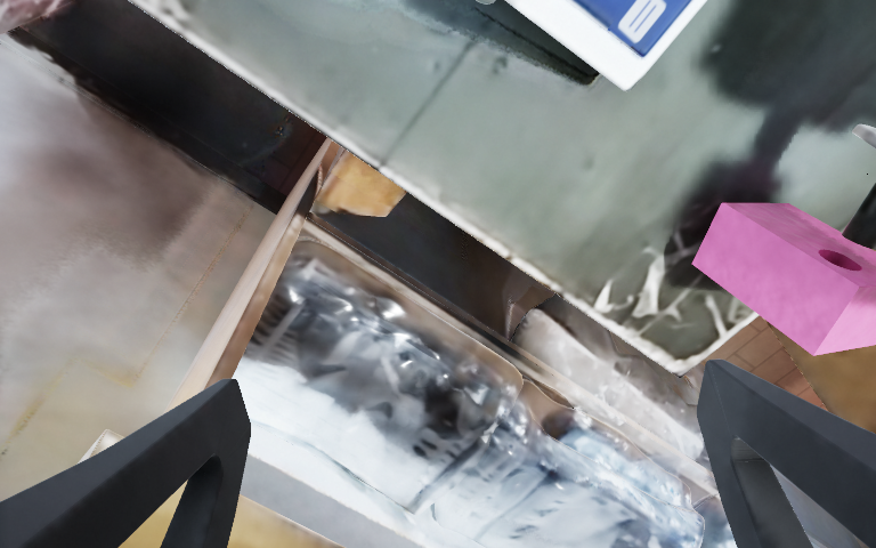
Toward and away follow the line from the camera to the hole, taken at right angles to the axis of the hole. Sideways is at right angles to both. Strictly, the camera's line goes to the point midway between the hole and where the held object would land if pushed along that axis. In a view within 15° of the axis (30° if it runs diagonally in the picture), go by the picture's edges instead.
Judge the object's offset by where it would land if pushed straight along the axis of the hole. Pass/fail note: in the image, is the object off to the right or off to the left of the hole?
Off to the right
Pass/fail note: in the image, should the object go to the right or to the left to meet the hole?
To the left
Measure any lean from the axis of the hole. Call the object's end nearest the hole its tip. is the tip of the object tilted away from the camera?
no
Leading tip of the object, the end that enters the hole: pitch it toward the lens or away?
Away
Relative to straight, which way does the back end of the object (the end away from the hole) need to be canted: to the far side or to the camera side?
Camera side
